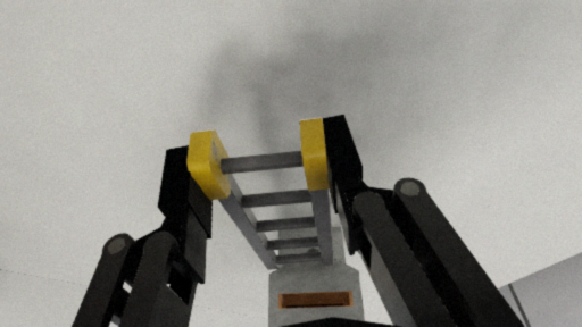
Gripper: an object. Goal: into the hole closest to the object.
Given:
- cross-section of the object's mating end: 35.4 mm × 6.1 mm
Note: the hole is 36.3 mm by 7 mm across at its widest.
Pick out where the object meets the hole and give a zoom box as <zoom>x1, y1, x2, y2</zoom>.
<zoom>210, 117, 420, 327</zoom>
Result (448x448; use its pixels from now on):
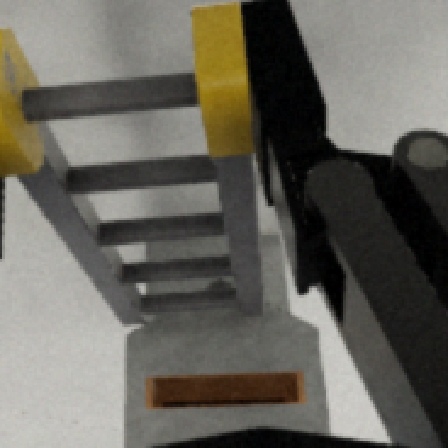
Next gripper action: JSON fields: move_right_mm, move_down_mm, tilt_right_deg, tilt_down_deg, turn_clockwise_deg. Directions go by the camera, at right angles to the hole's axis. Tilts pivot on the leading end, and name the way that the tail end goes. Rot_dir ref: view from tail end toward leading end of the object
{"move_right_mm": 6.9, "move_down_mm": 17.3, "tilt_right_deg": 4, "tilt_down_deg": 0, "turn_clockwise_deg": 1}
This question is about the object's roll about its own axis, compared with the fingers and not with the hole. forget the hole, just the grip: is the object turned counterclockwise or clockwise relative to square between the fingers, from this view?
clockwise
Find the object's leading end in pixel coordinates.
x=195, y=316
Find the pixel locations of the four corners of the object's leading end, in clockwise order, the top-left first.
x=133, y=315, x=258, y=305, x=259, y=317, x=133, y=326
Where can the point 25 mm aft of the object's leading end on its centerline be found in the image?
x=184, y=287
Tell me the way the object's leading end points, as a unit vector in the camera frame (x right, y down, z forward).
[0.12, 0.51, 0.85]
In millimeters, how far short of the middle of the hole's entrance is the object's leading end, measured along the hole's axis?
Hard to tell when looking along the axis: roughly 0 to 15 mm. A look from the side would settle it.
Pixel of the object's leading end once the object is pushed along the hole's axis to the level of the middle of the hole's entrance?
x=196, y=320
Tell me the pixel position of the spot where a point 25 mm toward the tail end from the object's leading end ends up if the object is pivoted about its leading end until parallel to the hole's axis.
x=192, y=288
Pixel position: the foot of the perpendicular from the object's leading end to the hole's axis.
x=224, y=387
